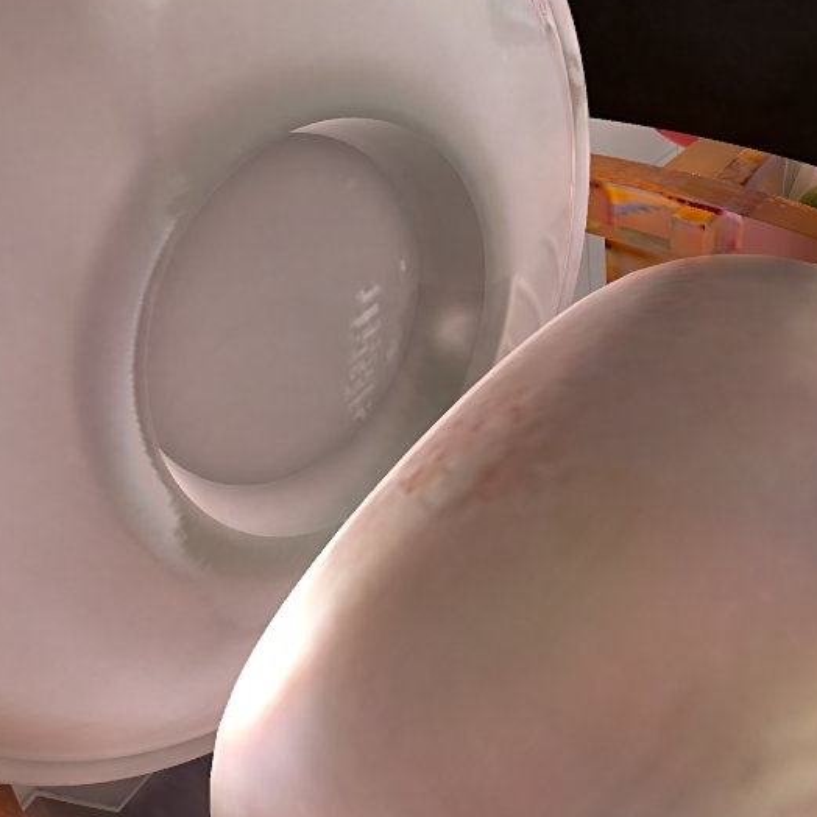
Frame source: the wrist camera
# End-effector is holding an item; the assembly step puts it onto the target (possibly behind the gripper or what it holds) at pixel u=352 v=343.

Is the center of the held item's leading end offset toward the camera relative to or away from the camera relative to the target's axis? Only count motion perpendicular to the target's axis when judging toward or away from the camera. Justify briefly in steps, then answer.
Leading end at (449, 524), target at (352, 343)
Gap along the axis ≈ 38.8 mm
Pushed straight on, it lands at (351, 464)
Its miss has a component of 55.2 px away from the camera
Scale that way ≈ 2.41 px/mm
Offset = 55.2 / 2.41 = 22.9 mm
Answer: away
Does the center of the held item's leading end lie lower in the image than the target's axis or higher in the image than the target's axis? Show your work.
Leading end at (449, 524), target at (352, 343)
Gap along the axis ≈ 38.8 mm
Pushed straight on, it lands at (351, 464)
Its miss has a component of 108.2 px down in the image
Scale that way ≈ 3.58 px/mm
Offset = 108.2 / 3.58 = 30.2 mm
Answer: lower
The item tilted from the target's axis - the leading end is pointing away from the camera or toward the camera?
toward
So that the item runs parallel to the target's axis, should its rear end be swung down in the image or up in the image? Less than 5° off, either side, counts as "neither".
up
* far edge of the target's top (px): (467, 420)
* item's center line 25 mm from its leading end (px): (521, 588)
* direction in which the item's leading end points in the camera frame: [-0.74, -0.65, 0.14]
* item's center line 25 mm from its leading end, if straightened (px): (527, 569)
